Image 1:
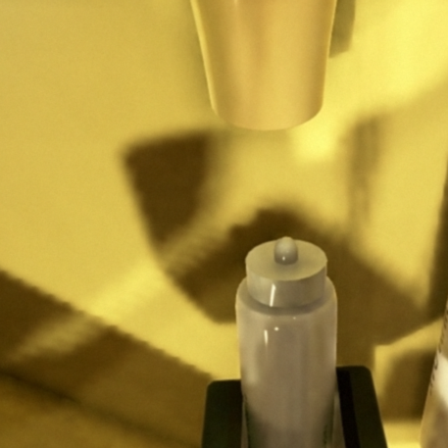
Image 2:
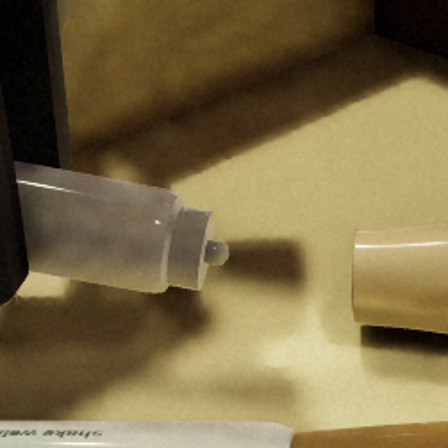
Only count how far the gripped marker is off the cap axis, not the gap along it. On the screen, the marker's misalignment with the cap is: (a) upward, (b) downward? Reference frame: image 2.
(a) upward

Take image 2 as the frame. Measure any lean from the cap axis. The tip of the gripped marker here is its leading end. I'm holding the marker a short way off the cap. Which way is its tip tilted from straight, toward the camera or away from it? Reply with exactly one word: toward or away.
away

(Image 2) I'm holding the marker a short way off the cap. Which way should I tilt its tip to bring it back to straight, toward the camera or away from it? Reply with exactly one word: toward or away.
toward

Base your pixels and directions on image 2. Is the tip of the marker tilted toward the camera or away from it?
away

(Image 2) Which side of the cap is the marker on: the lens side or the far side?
the lens side

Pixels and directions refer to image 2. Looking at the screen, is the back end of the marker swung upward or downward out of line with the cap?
upward
